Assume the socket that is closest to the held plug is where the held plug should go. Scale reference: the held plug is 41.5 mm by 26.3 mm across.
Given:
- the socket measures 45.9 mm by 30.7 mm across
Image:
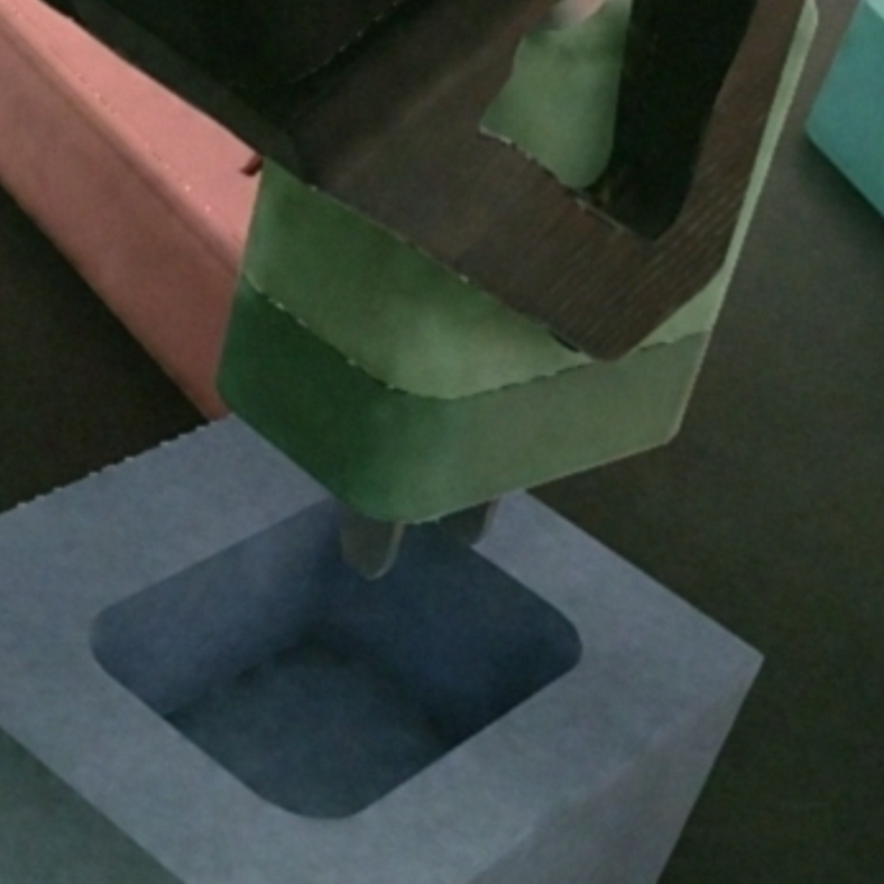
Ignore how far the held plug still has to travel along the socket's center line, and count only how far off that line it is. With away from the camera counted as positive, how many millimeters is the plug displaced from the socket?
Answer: 7.9 mm
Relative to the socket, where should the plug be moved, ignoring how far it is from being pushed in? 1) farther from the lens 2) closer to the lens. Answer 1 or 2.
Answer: 2
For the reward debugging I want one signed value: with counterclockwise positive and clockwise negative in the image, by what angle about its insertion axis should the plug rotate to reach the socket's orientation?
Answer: 9.9°
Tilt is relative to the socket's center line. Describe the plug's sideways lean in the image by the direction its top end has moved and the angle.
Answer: Left, 3.5°
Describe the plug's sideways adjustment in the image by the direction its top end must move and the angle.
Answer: Right, 3.5°
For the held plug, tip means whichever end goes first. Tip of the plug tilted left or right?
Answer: Right
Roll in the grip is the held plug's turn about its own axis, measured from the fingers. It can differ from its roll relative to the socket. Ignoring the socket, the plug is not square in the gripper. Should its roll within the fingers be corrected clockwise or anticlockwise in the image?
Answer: Anticlockwise
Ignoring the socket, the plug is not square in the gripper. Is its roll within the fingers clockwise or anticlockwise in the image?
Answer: Clockwise
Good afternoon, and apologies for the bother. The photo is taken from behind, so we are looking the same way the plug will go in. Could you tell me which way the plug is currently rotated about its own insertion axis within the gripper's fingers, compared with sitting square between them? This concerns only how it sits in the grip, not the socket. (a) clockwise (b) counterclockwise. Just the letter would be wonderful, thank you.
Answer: a
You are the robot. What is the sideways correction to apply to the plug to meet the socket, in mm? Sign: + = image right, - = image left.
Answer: -2.8 mm
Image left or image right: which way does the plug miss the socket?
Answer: Image right
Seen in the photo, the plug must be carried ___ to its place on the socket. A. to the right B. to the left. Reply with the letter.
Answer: B
